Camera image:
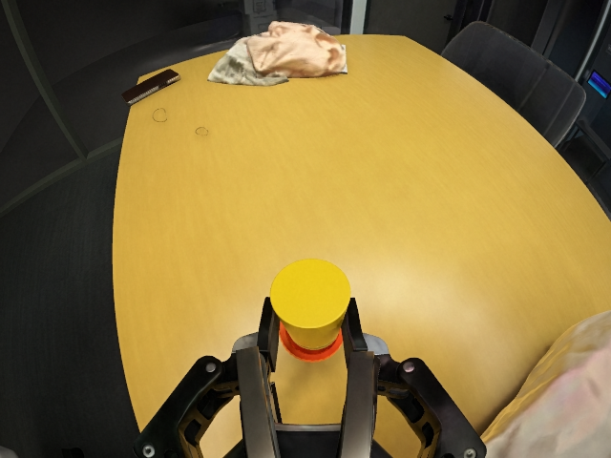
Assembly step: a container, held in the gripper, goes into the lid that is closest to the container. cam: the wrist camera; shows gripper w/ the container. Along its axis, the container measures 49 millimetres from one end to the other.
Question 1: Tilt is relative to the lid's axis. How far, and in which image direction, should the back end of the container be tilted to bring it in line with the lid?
5° to the right

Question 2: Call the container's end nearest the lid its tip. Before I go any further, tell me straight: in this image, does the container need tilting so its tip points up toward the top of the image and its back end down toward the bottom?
Yes

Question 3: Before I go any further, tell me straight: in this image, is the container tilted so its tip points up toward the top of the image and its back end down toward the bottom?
No

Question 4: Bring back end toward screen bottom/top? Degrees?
Toward screen bottom, 11°

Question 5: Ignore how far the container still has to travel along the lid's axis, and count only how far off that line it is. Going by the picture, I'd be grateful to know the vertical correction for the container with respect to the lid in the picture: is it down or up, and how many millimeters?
Up, 2 mm

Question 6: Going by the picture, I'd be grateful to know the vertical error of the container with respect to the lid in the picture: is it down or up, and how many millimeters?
Down, 2 mm
